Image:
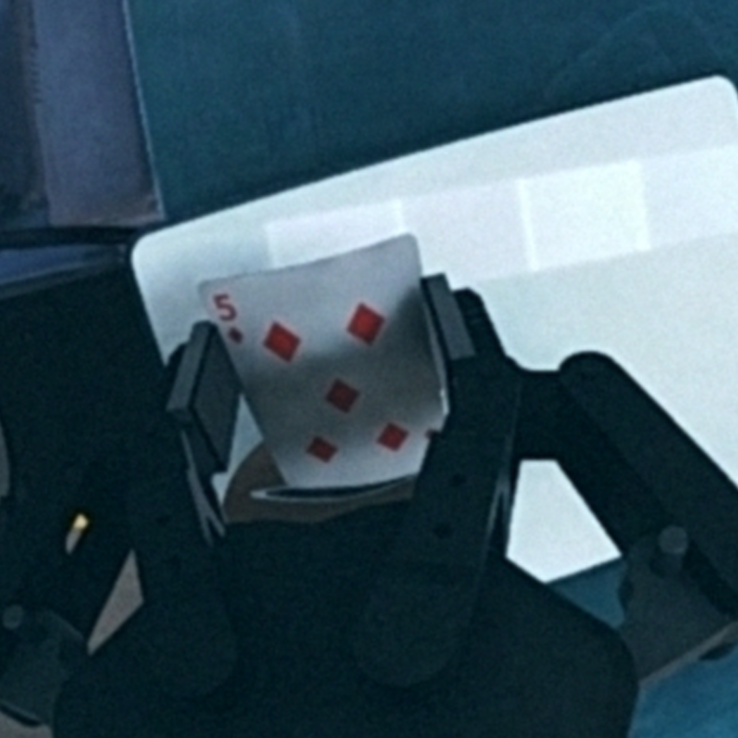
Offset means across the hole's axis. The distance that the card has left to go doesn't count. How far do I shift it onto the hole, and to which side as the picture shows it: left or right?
8.3 mm to the left

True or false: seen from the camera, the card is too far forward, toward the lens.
True

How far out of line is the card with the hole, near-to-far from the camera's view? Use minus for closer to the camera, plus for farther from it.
-6.2 mm

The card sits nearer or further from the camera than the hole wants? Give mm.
Nearer, 6.2 mm.

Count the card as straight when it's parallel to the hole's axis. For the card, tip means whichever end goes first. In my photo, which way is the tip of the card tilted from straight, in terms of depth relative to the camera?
Away from the camera

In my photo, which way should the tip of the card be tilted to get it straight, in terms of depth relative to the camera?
Toward the camera
